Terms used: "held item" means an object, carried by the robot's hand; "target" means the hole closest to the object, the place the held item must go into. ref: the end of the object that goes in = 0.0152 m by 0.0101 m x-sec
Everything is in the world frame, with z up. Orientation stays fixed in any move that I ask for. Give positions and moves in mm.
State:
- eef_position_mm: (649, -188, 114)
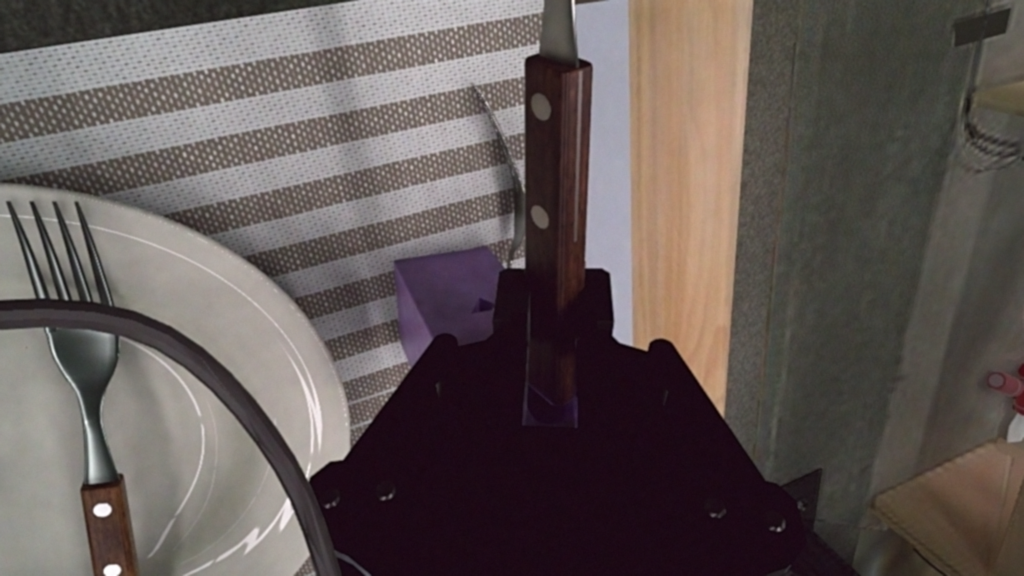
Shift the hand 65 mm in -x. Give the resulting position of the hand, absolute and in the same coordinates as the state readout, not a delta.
(584, -188, 114)
